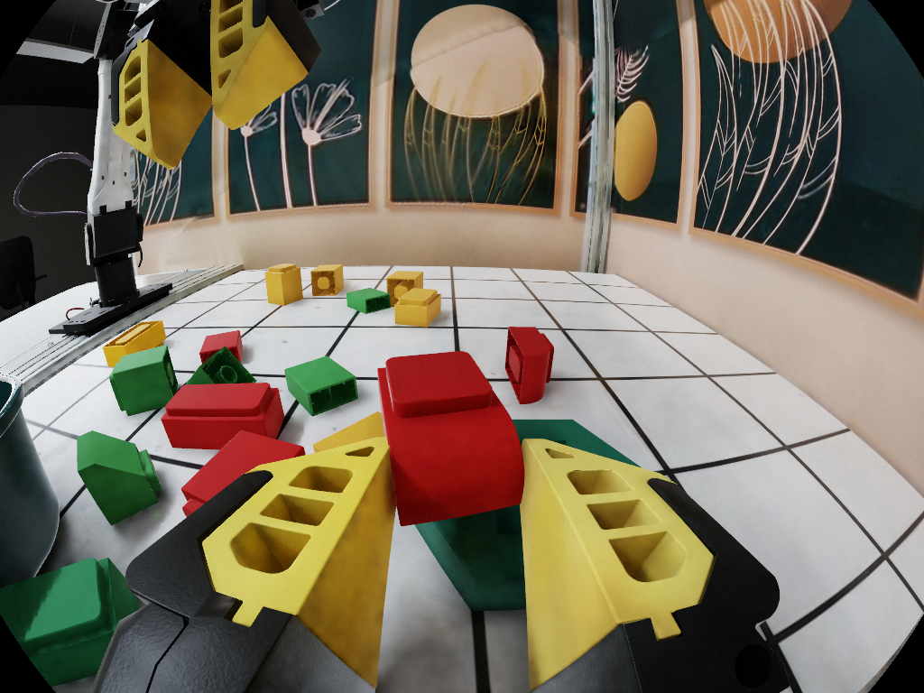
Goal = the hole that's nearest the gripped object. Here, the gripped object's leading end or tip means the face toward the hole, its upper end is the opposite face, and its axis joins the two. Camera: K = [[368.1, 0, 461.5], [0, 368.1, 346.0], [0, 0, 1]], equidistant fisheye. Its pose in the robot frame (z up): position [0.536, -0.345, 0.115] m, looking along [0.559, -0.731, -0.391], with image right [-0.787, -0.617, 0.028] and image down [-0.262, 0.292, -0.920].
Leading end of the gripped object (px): (442, 456)
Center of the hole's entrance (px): (537, 481)
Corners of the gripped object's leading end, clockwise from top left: (381, 417), (470, 406), (522, 503), (400, 526)
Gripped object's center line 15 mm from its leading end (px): (441, 415)
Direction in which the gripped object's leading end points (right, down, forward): [-0.02, 0.91, 0.41]
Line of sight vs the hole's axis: 47.3°
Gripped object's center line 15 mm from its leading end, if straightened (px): (442, 414)
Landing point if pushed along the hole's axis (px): (442, 505)
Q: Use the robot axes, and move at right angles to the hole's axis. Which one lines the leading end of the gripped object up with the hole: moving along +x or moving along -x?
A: -x
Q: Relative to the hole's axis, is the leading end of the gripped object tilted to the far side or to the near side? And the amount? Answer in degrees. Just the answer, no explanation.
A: 1.1° to the far side
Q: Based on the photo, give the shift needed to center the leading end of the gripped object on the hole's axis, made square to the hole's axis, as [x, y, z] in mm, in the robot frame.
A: [-19.3, -30.7, 0.0]
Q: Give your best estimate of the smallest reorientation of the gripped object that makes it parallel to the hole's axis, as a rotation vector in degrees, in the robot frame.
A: [1, 0, 0]
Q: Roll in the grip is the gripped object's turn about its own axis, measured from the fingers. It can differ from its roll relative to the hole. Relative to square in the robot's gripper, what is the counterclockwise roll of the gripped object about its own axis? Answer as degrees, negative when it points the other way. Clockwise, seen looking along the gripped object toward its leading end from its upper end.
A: +15.7
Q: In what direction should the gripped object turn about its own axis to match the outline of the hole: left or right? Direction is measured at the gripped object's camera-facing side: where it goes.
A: Left
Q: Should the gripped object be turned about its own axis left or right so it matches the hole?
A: Left
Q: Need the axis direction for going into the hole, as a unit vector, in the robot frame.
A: [0.00, 0.00, -1.00]
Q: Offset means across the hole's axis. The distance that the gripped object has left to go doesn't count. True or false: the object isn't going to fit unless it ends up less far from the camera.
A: False
